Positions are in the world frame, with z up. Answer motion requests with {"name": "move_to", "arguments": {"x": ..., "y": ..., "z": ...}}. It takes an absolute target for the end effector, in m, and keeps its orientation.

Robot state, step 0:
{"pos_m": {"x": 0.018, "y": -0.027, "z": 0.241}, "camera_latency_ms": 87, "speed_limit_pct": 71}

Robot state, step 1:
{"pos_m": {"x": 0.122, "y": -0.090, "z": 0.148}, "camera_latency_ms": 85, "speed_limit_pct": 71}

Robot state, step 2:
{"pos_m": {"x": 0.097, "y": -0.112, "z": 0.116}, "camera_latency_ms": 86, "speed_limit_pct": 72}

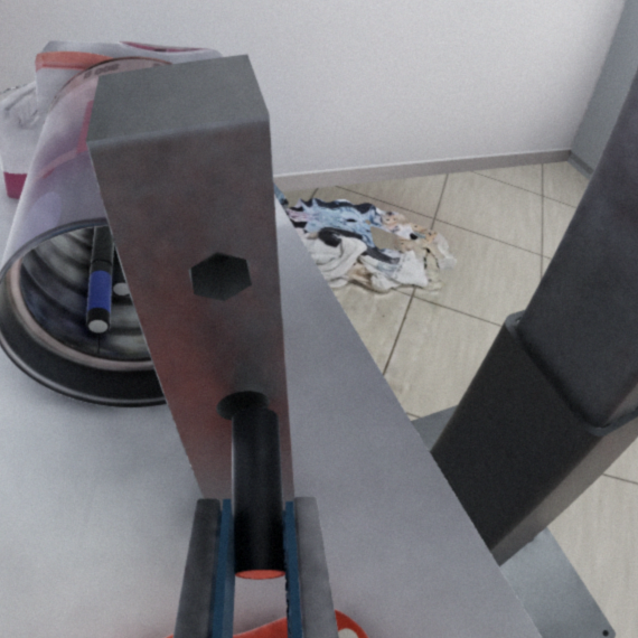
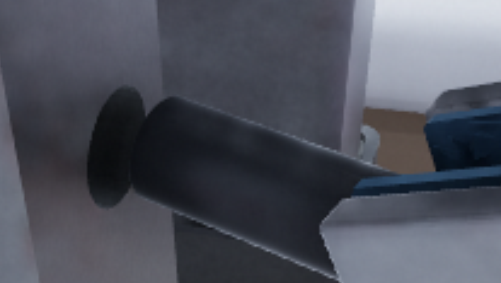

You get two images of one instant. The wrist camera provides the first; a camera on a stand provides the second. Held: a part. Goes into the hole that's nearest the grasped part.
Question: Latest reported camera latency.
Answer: 86 ms

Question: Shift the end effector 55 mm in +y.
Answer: {"name": "move_to", "arguments": {"x": 0.097, "y": -0.057, "z": 0.116}}

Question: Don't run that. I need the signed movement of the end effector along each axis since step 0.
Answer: {"x": 0.079, "y": -0.085, "z": -0.125}
